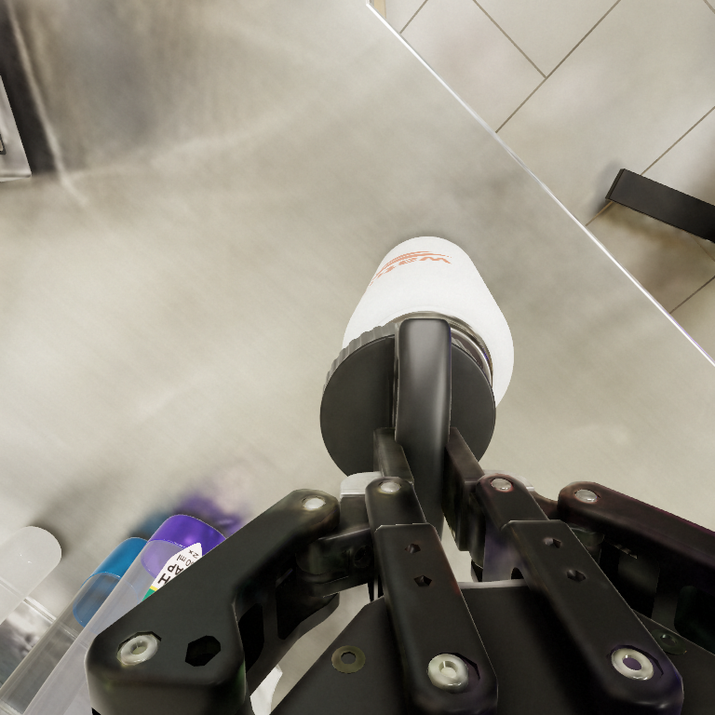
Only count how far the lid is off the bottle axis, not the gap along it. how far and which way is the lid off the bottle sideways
9.6 mm left

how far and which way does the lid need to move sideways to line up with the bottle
9.6 mm right

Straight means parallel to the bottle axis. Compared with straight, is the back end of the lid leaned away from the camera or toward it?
Toward the camera

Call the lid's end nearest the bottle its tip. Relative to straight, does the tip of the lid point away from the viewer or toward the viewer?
away

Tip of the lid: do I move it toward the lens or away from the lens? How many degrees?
Toward the lens, 3°

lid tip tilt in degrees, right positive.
-7

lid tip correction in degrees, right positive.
7

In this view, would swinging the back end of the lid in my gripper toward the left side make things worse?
No

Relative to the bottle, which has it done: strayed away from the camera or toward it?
toward

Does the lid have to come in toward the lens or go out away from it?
out

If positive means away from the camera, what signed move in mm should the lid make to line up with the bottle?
+1.2 mm
